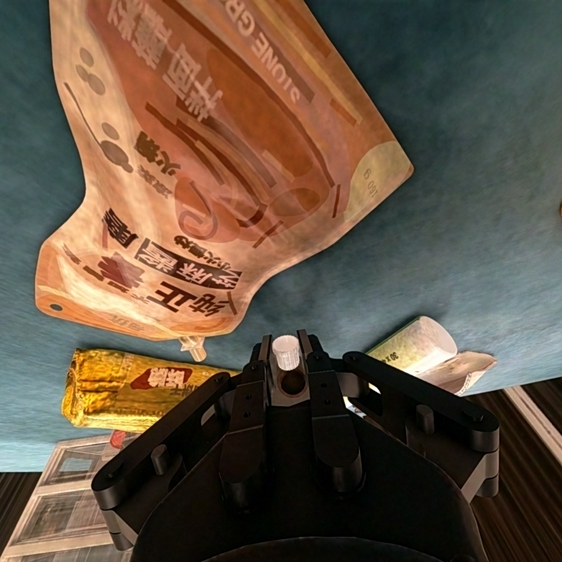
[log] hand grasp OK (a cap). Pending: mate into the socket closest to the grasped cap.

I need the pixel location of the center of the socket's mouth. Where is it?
[292, 380]

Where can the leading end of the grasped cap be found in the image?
[288, 362]

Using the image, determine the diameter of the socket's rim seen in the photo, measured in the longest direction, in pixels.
27

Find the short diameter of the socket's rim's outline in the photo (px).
26

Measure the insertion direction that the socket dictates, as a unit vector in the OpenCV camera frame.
[0.10, 0.68, 0.72]

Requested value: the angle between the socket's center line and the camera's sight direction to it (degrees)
18

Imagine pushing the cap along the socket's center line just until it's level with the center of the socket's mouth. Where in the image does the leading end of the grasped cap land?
[291, 376]

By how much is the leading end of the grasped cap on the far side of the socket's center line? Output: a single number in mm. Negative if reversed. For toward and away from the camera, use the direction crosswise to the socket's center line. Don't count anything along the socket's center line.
3.2

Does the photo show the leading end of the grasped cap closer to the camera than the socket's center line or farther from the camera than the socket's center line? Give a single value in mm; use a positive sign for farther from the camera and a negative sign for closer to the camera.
3.2

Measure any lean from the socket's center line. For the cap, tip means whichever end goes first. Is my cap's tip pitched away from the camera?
No.

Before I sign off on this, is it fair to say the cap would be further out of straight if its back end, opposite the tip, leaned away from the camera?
Yes

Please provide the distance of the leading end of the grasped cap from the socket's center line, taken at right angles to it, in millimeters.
3.3
